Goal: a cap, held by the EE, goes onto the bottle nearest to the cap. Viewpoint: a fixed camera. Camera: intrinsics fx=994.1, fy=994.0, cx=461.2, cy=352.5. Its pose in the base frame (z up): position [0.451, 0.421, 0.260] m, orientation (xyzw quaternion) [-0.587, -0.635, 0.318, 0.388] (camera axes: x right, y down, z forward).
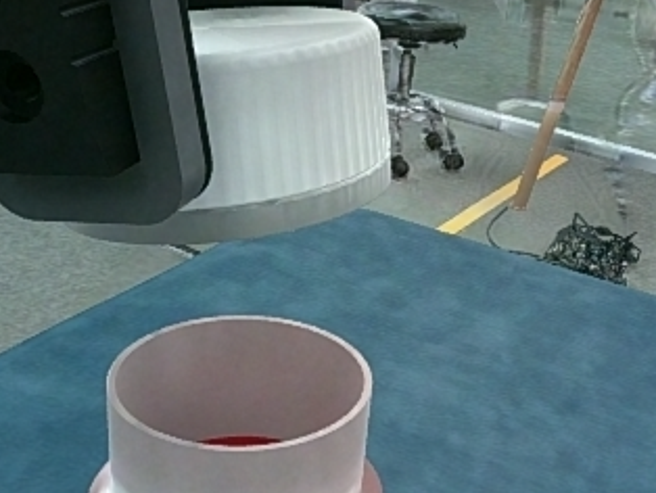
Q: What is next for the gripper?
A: Swing the cap's tail end 8.8 degrees right and 5.2 degrees closer to the camera, pivoting on its lower end. Shift the cap 1.9 mm right and 6.2 mm closer to the camera. Then guide it straight on.
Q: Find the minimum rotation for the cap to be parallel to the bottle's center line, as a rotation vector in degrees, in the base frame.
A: [-10, 3, 0]
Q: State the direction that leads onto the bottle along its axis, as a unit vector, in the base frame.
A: [0.00, 0.00, -1.00]
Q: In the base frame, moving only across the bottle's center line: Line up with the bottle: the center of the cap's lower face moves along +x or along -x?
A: +x
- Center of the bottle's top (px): [243, 374]
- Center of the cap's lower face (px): [229, 190]
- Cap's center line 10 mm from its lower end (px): [217, 111]
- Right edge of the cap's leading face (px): [390, 173]
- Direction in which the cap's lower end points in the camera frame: [0.05, 0.89, 0.45]
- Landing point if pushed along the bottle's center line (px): [228, 351]
